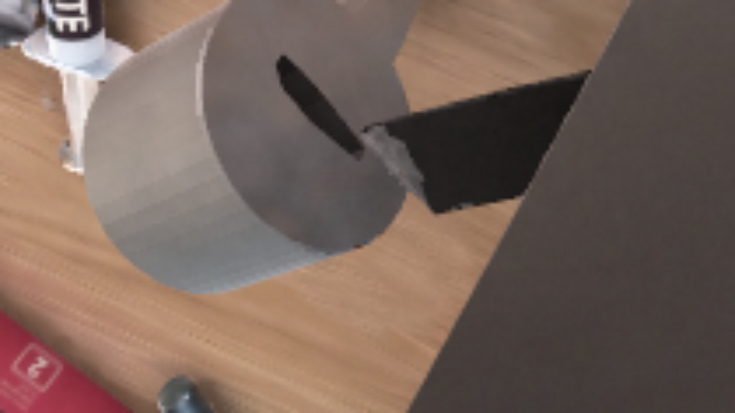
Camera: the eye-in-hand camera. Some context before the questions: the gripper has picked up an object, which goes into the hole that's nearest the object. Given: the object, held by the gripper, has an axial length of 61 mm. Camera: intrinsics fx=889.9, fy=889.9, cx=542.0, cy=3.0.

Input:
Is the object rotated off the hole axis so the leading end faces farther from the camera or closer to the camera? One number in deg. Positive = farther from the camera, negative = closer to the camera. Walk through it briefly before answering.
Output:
Leading end at [391, 173]
20 mm back along its center line: [528, 143]
If it were straight, that would be at [524, 123]
The difference has a component of 3.1 px closer to the camera
At about 4.91 px/mm, that's 3.1 / 4.91 = 0.6 mm
Its tail end leans asin(0.6 / 20) = 2° that way, so its leading end points farther from the camera
Final answer: 2
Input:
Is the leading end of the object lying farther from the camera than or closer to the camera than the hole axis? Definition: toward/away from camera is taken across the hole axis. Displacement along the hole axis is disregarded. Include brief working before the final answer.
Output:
Leading end at [391, 173], hole at [320, 111]
Gap along the axis ≈ 13.3 mm
Pushed straight in, it lands at [315, 202]
Its miss has a component of 37.0 px closer to the camera
Scale that way ≈ 5.6 px/mm
Offset = 37.0 / 5.6 = 6.6 mm
Final answer: closer
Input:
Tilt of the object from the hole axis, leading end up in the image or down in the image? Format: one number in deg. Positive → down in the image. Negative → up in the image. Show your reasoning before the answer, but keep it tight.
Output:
Leading end at [391, 173]
20 mm back along its center line: [528, 143]
If it were straight, that would be at [524, 123]
The difference has a component of 19.9 px down in the image
At about 9.22 px/mm, that's 19.9 / 9.22 = 2.2 mm
Its tail end leans asin(2.2 / 20) = 6° that way, so its leading end points up in the image
Final answer: -6
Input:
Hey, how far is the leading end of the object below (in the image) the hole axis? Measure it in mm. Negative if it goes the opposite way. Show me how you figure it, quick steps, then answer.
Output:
Leading end at [391, 173], hole at [320, 111]
Gap along the axis ≈ 13.3 mm
Pushed straight in, it lands at [315, 202]
Its miss has a component of 81.9 px down in the image
Scale that way ≈ 7.67 px/mm
Offset = 81.9 / 7.67 = 10.7 mm
Final answer: 10.7
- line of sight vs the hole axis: 47°
